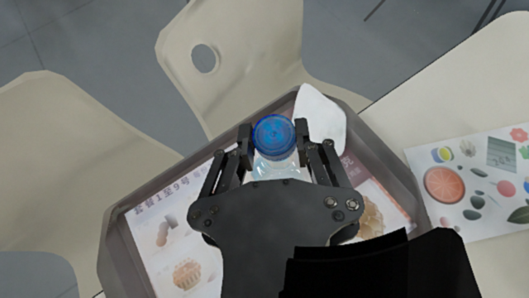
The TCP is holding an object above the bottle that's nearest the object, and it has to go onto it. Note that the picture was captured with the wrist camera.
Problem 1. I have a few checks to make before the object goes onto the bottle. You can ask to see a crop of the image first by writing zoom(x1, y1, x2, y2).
zoom(230, 90, 330, 190)
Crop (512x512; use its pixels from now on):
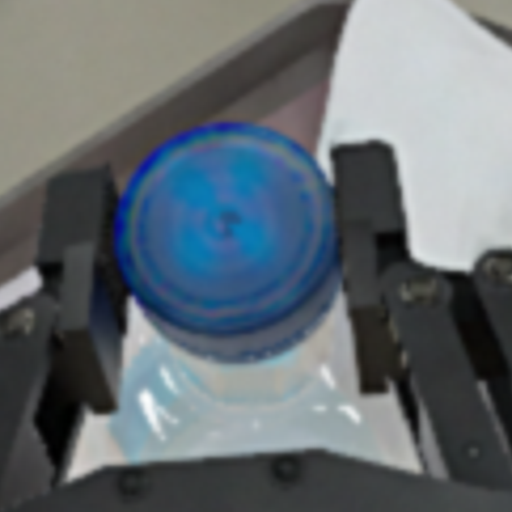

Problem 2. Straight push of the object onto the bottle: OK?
No. Swing the object's tail end 5° right and 3° to the far side, pivoting on its leading end. Move the object 1 mm right and 4 mm to the near side. Then guide it straight on.

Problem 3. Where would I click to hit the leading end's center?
(238, 262)

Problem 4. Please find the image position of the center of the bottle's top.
(248, 293)

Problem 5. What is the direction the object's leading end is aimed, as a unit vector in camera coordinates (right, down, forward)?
[0.16, 0.29, 0.95]

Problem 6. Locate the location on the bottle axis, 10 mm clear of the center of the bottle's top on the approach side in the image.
(247, 269)

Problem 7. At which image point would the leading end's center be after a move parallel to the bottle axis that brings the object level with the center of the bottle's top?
(238, 271)

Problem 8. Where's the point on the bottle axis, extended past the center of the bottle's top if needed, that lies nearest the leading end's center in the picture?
(248, 285)

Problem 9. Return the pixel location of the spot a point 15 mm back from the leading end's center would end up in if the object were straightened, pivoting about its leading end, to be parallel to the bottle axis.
(234, 222)
